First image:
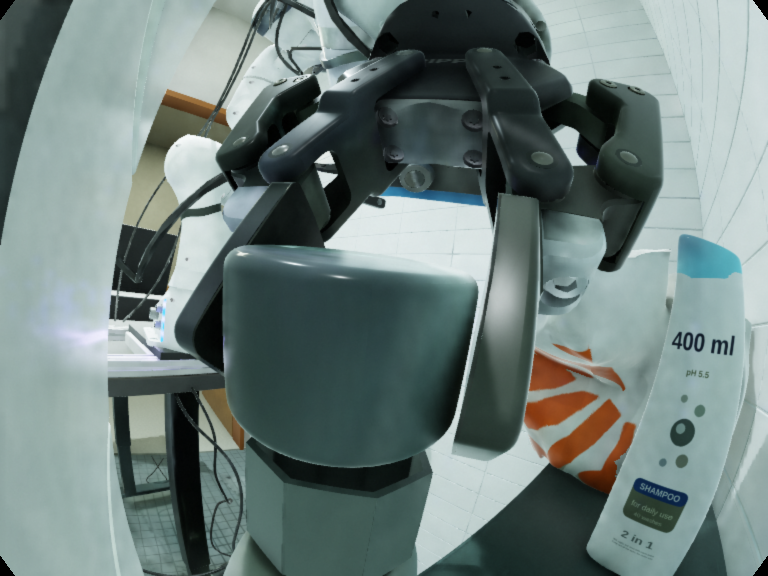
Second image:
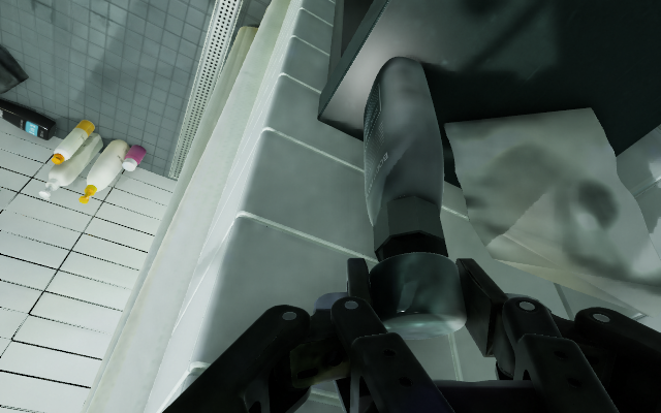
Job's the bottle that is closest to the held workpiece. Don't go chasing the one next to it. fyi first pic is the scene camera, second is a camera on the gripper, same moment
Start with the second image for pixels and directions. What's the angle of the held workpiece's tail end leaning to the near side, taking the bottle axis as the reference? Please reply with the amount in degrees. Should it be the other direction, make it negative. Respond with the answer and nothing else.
-12
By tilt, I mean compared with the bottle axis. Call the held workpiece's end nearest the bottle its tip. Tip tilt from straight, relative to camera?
12° toward the camera.
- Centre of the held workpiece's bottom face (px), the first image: (342, 400)
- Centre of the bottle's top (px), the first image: (342, 445)
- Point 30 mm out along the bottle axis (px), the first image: (368, 267)
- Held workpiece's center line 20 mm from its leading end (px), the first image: (354, 278)
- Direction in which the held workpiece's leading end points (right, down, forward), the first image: [-0.12, 0.98, 0.16]
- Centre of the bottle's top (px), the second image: (412, 254)
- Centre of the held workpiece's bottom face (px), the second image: (411, 270)
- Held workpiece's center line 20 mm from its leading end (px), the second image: (418, 319)
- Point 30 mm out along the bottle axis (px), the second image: (421, 319)
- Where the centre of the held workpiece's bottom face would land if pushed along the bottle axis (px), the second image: (409, 254)
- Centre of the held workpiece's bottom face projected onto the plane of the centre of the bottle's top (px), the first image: (336, 444)
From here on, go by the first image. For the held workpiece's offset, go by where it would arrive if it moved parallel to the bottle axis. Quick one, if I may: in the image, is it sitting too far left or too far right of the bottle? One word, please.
left
